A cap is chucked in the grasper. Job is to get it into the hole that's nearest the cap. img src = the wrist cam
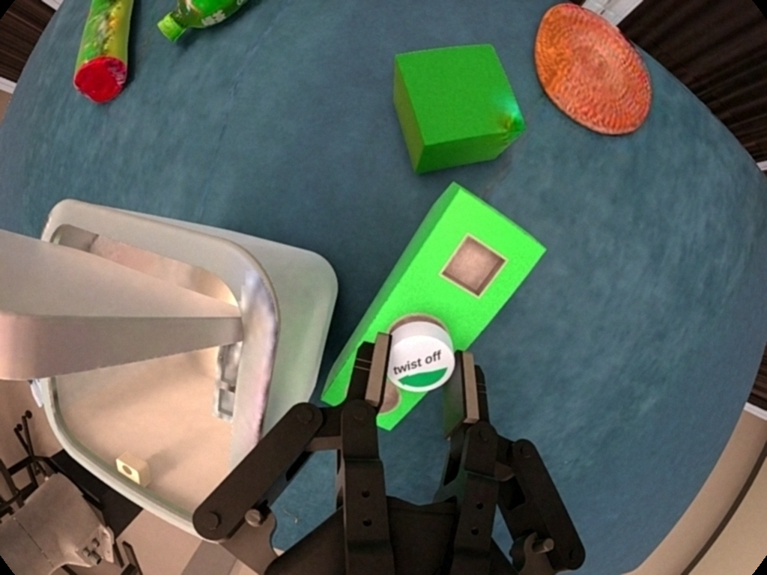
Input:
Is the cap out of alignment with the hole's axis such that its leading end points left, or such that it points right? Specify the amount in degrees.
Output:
Left, 3 degrees
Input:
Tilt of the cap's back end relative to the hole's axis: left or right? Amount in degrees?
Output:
Right, 3 degrees
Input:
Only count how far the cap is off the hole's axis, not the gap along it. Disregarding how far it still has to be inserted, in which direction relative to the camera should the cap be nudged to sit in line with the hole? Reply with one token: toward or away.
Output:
away
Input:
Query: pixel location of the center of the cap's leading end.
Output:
[418, 350]
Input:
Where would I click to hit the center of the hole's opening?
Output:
[417, 341]
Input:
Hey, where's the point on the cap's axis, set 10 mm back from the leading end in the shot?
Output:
[419, 363]
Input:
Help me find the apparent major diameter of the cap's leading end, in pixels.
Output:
68 px
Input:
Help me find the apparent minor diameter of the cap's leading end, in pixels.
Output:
55 px
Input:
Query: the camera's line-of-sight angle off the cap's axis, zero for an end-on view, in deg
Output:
35 degrees
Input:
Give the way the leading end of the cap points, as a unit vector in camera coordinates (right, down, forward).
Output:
[0.05, -0.40, 0.92]
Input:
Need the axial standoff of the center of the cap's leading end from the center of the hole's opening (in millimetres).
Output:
27 mm
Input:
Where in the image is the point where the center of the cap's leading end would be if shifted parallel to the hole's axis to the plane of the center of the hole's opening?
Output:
[418, 321]
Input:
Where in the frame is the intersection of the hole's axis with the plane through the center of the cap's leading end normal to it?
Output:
[417, 371]
